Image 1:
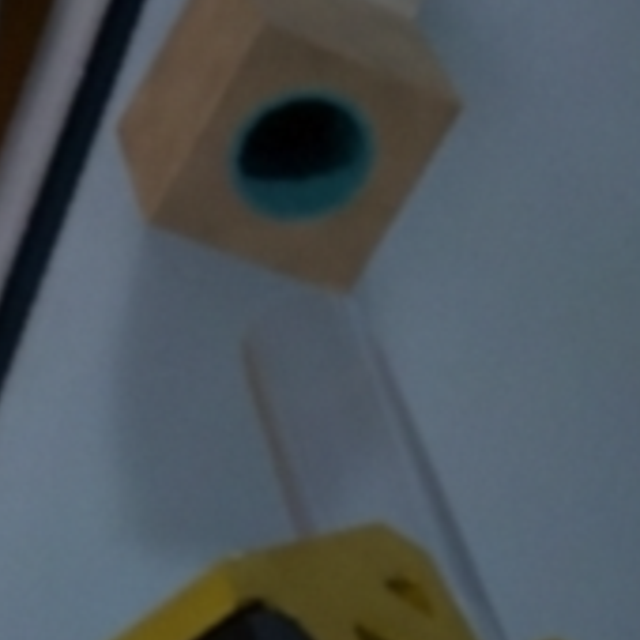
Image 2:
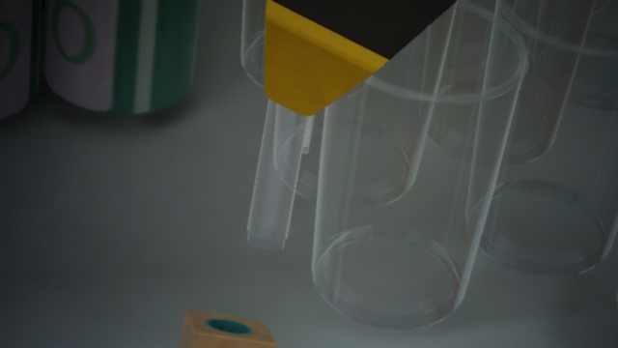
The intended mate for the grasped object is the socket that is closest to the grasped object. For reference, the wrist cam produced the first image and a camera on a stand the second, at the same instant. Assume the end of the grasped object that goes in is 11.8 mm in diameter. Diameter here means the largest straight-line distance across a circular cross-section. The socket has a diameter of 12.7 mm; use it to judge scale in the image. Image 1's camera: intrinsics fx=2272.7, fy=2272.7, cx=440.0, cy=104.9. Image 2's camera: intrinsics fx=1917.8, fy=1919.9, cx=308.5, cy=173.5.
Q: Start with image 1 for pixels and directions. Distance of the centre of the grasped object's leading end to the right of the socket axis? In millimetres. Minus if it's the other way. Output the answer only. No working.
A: -6
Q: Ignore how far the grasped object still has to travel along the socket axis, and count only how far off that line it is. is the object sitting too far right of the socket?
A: no
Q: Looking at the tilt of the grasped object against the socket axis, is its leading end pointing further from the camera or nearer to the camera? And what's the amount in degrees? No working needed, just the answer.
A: further, 4°
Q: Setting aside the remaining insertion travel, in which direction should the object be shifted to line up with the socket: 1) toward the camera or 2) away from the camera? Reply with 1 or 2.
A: 1
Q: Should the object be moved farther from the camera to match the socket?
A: No
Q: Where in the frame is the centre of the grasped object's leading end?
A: x=304, y=336
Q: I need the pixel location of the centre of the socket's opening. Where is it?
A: x=302, y=156
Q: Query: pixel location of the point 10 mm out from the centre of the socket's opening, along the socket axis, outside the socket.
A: x=325, y=207
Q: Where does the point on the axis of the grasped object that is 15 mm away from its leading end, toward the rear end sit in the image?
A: x=338, y=427
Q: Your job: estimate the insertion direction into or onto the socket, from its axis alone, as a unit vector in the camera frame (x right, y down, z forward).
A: [-0.26, -0.45, 0.85]
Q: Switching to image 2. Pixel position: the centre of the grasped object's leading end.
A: x=265, y=244
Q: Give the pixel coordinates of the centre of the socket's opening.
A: x=228, y=326
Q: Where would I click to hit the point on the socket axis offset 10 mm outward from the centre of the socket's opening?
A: x=235, y=293
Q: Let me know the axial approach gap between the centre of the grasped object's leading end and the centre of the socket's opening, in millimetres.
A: 27 mm
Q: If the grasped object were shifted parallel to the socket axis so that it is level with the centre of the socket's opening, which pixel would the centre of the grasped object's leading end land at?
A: x=247, y=332
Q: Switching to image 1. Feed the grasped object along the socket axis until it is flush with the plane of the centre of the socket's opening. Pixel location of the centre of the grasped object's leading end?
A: x=246, y=186
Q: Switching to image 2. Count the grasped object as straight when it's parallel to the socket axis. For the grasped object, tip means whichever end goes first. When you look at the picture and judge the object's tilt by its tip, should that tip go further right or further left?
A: The tip should go further left.
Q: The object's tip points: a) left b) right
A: b
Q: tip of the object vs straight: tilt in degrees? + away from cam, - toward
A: +4°
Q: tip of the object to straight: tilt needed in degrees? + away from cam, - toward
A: -4°
